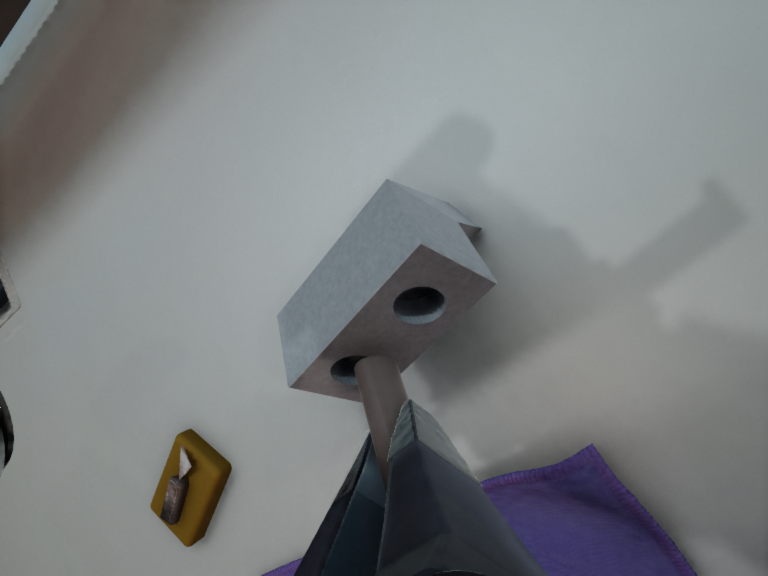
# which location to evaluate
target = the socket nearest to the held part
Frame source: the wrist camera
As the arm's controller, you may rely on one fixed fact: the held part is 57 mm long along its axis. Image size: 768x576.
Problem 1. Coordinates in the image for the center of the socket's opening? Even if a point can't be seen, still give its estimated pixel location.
(356, 370)
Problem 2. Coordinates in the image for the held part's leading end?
(376, 367)
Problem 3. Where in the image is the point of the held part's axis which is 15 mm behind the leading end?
(388, 407)
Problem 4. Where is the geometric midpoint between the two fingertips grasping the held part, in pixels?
(402, 430)
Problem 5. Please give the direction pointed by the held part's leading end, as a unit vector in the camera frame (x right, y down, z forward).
[-0.25, -0.67, 0.69]
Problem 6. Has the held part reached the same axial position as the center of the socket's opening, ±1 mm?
No
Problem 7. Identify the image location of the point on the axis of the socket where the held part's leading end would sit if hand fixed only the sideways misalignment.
(360, 385)
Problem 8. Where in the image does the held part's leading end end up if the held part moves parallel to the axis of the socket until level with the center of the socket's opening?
(371, 353)
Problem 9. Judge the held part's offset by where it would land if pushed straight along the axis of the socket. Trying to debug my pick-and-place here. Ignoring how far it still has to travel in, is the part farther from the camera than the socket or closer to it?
Closer
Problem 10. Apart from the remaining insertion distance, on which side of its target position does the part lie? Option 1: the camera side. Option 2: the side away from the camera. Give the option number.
1
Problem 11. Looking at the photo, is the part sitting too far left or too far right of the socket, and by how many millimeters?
Too far right, 6.6 mm
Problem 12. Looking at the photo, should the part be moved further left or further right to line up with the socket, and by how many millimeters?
Further left, 6.6 mm
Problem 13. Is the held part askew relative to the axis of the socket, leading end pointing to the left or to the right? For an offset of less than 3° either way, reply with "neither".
neither
